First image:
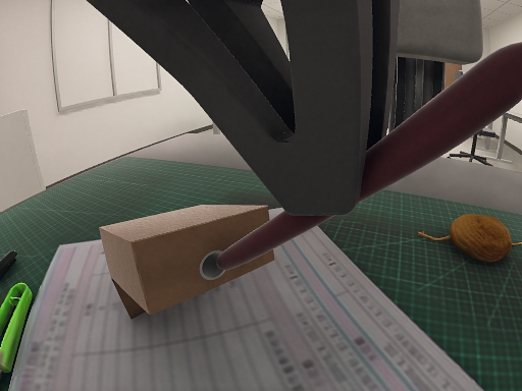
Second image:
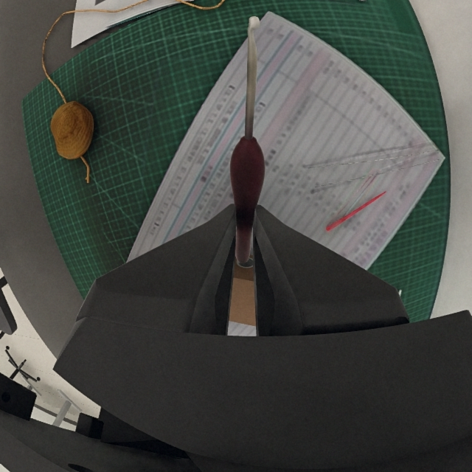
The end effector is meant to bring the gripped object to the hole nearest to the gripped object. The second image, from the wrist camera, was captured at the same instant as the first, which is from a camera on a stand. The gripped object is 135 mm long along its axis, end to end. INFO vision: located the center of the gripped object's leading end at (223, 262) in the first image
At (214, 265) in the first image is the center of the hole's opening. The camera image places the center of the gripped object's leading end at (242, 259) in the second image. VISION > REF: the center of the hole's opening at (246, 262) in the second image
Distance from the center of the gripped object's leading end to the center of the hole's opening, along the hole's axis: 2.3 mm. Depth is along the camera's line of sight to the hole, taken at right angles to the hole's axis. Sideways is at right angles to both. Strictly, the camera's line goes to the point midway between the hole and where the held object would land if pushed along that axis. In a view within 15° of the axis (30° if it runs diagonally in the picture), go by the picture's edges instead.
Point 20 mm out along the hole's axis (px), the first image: (253, 276)
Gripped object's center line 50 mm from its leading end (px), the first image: (320, 204)
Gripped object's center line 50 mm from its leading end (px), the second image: (244, 222)
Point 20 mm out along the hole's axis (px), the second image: (247, 238)
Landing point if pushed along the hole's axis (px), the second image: (242, 262)
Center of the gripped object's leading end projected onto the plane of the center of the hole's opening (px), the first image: (219, 261)
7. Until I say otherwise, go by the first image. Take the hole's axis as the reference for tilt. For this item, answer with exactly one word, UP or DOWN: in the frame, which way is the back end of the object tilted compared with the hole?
UP
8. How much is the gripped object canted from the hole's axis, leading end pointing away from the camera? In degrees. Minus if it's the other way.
19
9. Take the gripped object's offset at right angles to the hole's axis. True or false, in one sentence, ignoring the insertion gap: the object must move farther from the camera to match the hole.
False, it must not move farther from the camera.
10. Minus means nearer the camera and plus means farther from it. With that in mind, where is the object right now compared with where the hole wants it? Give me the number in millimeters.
+2 mm
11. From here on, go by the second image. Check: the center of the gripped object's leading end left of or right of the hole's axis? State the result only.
Left
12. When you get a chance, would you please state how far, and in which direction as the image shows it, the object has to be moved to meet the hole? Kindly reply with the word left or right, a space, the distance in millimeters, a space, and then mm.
right 3 mm
